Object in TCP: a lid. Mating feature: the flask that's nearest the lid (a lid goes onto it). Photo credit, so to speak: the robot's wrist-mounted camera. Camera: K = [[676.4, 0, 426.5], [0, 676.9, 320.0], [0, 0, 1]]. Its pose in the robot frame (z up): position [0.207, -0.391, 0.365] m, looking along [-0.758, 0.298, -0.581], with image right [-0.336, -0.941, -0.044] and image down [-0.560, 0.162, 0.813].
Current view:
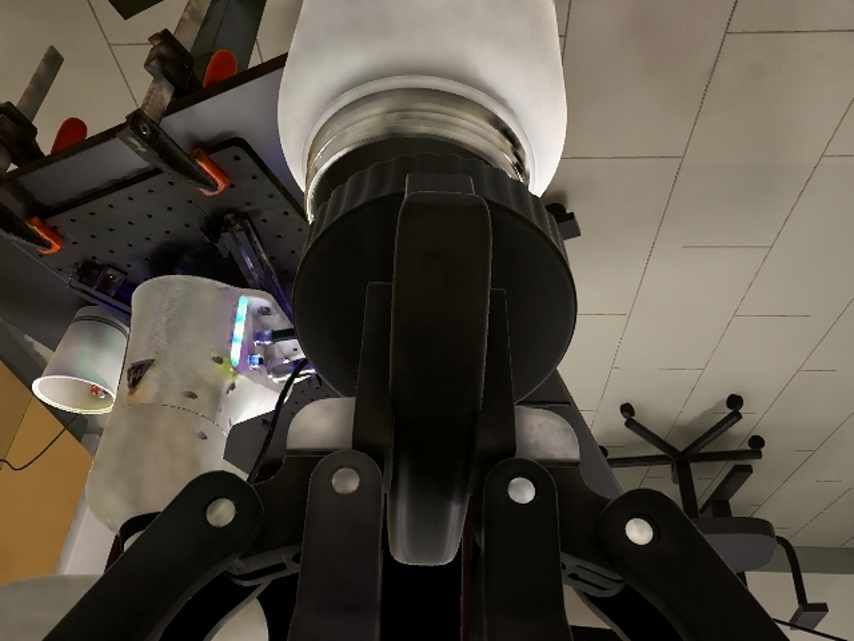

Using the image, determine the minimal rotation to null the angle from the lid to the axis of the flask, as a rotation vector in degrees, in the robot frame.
[-7, -18, 0]
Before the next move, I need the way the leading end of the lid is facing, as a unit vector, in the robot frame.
[-0.31, 0.12, -0.94]
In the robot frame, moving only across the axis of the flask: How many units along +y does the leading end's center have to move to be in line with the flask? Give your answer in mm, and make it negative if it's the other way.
+5.8
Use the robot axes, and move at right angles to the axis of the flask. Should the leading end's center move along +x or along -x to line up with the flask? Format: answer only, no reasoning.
+x
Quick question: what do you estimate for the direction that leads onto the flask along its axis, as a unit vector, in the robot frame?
[0.00, 0.00, -1.00]
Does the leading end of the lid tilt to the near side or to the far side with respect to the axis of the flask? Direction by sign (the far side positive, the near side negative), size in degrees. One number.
+19.4
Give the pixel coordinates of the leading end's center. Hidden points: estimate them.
[434, 275]
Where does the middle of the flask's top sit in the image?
[415, 219]
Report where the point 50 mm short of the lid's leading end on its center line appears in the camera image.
[427, 401]
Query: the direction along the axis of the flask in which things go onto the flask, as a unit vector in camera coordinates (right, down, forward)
[0.04, -0.81, 0.58]
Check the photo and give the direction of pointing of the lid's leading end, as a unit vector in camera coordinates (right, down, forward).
[0.03, -0.57, 0.82]
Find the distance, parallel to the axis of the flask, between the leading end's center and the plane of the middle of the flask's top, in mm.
19.9 mm
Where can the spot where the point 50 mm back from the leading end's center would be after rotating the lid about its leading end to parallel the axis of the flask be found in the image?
[425, 449]
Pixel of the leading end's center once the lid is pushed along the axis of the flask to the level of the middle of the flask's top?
[436, 220]
